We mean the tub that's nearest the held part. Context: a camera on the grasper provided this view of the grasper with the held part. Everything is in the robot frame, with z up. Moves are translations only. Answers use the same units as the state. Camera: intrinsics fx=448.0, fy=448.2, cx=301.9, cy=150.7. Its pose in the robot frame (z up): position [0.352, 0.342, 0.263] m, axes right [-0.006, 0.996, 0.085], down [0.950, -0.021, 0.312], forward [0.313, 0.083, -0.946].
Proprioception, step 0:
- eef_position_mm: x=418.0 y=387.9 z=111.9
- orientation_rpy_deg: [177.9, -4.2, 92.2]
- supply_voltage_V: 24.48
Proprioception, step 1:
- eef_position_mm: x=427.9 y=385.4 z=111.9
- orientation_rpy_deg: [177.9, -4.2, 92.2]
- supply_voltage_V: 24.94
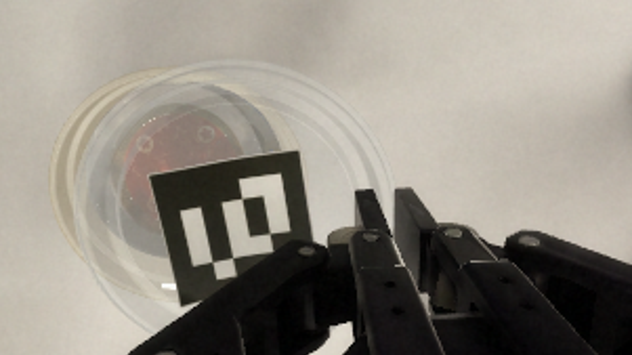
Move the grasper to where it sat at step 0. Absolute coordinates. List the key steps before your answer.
Now at x=427.9 y=385.4 z=111.9
Move by x=-9.9 y=2.5 z=0.0
x: 427.9 - 9.9 = 418.0
y: 385.4 + 2.5 = 387.9
z: 111.9 + 0.0 = 111.9
Answer: x=418.0 y=387.9 z=111.9

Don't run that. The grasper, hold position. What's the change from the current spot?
x=0.0 y=0.0 z=0.0
